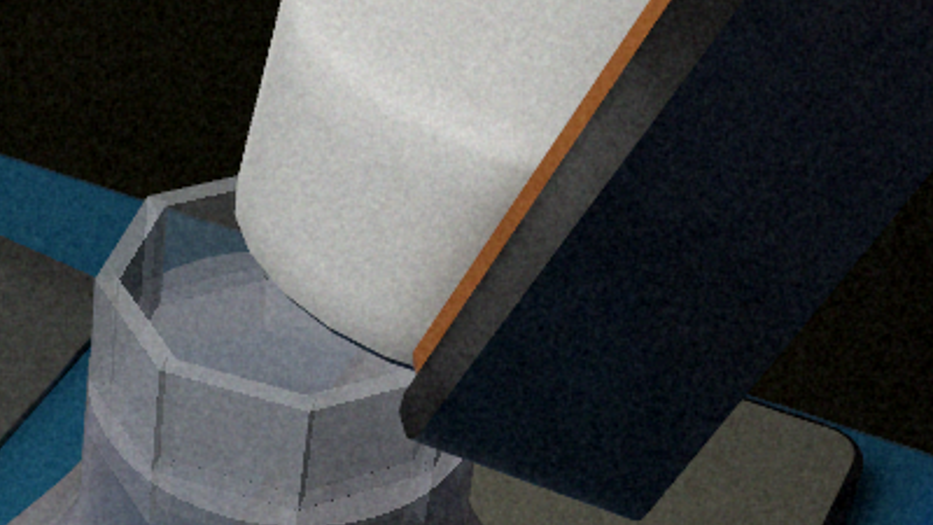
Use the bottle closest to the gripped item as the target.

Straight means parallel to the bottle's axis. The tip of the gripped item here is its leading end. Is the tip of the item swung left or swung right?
It's swung left.
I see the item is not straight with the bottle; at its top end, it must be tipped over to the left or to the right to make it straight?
It must be tipped to the left.
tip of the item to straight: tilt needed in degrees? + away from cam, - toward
+5°
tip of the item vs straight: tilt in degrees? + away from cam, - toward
-5°
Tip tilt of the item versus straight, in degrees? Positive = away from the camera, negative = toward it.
-5°
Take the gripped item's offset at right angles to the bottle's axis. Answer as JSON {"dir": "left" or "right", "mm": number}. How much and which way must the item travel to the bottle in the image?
{"dir": "left", "mm": 10.6}
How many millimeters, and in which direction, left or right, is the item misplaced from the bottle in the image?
10.6 mm, right
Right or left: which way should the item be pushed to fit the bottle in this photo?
It should be pushed to the left.
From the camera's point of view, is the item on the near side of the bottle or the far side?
The near side.
